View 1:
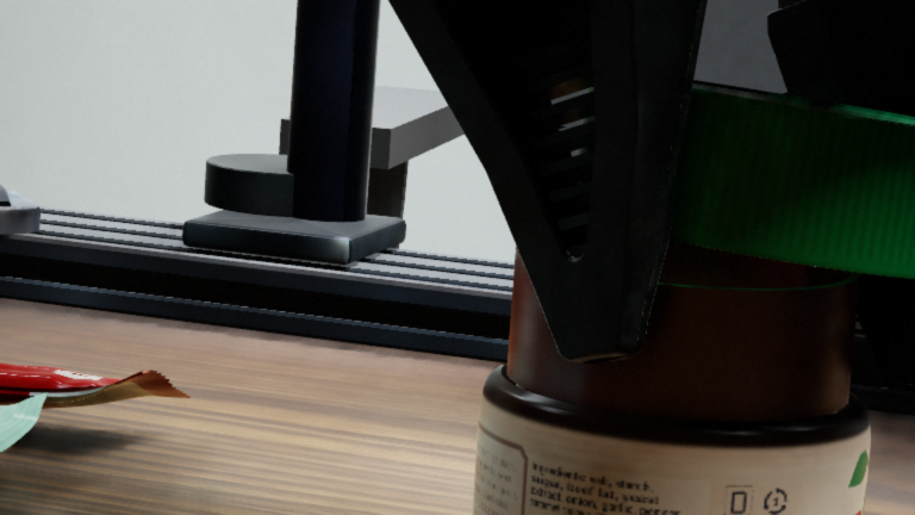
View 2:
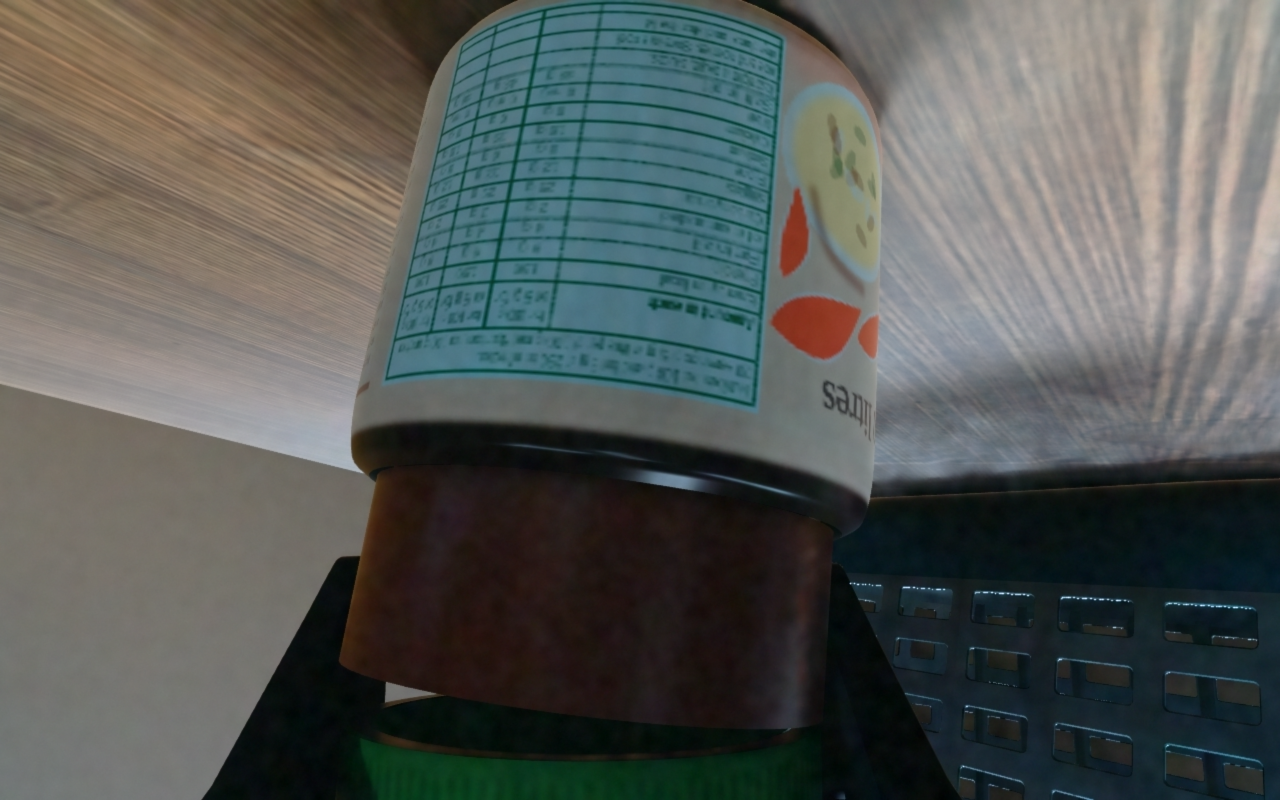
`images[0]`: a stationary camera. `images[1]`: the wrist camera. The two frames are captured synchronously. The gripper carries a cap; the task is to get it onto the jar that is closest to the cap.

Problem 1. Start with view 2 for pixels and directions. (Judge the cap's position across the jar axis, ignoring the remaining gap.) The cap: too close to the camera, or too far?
Too far
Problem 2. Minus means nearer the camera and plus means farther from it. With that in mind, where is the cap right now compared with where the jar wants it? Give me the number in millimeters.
+18.9 mm
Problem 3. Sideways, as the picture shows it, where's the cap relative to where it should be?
Too far right
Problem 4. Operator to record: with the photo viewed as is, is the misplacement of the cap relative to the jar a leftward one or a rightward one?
Rightward
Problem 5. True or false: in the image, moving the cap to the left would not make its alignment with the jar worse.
True
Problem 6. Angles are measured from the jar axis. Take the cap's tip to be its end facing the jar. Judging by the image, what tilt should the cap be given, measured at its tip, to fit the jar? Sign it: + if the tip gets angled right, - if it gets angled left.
6°
